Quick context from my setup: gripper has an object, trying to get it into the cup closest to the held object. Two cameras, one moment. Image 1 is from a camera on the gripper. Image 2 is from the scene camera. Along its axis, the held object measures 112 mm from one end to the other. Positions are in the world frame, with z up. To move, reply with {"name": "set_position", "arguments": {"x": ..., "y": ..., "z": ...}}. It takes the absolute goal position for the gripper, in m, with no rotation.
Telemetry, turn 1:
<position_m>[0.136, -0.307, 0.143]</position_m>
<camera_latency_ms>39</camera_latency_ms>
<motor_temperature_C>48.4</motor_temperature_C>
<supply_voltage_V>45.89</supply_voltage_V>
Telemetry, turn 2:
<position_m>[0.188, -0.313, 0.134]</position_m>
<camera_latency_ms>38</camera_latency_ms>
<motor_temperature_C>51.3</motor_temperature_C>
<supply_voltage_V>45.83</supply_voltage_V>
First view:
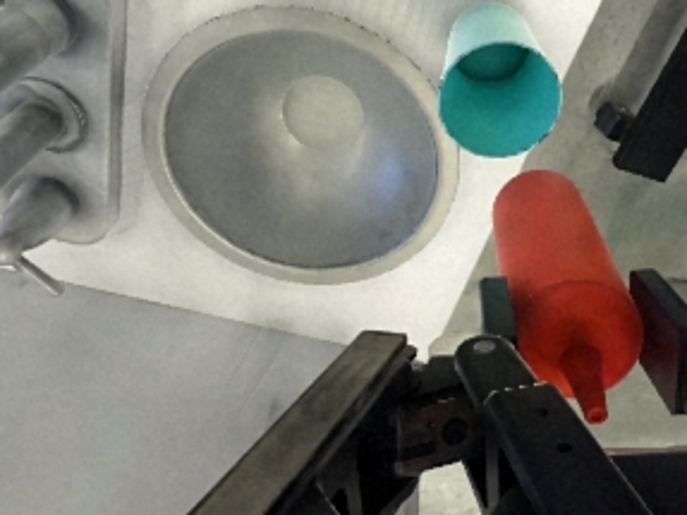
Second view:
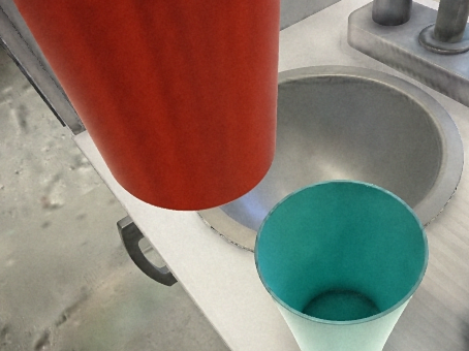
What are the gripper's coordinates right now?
[0.188, -0.313, 0.134]
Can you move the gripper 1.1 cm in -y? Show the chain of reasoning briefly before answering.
Now at [0.188, -0.313, 0.134]
Move by [0.000, -0.011, 0.000]
x: 0.188 + 0.000 = 0.188
y: -0.313 - 0.011 = -0.324
z: 0.134 + 0.000 = 0.134
So: {"name": "set_position", "arguments": {"x": 0.188, "y": -0.324, "z": 0.134}}
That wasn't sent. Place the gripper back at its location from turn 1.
{"name": "set_position", "arguments": {"x": 0.136, "y": -0.307, "z": 0.143}}
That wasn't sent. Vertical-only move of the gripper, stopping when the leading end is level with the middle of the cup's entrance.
{"name": "set_position", "arguments": {"x": 0.188, "y": -0.313, "z": 0.100}}
